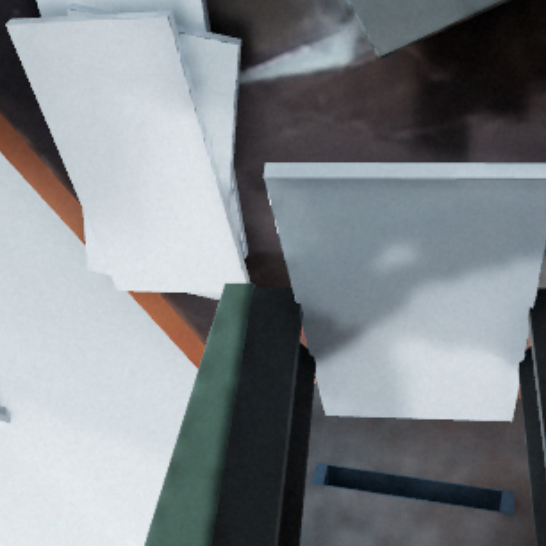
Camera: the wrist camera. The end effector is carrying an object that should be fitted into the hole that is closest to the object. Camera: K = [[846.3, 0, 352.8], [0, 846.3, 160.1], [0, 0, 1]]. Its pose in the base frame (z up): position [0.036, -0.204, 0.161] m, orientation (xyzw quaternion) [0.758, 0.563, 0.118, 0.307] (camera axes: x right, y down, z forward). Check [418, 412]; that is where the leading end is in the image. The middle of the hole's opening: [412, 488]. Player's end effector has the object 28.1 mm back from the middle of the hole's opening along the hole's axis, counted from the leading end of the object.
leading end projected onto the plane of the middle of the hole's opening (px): [412, 495]
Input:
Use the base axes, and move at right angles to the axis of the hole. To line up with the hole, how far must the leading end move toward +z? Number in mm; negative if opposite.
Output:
-1.7
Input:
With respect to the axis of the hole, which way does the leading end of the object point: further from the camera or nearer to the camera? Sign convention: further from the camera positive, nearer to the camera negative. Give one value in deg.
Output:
14.7
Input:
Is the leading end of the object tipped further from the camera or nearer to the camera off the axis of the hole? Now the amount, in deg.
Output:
further, 14.7°
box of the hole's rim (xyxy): [323, 465, 502, 511]
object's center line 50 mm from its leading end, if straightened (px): [432, 211]
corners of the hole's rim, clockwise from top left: [327, 465], [502, 491], [501, 511], [323, 484]
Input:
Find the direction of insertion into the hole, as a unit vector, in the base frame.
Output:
[0.94, -0.34, 0.00]
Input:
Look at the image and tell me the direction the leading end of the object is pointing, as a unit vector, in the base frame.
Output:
[0.92, -0.30, -0.26]
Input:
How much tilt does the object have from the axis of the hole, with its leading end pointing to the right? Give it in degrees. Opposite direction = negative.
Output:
2.4
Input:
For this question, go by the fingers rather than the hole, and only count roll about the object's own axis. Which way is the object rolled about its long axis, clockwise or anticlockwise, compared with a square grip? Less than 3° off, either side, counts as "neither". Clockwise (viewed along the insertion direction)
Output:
neither
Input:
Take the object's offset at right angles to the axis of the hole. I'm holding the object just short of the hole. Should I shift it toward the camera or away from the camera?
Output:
I should shift it away from the camera.
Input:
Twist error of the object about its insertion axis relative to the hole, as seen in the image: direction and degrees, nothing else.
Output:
counterclockwise 5.5°
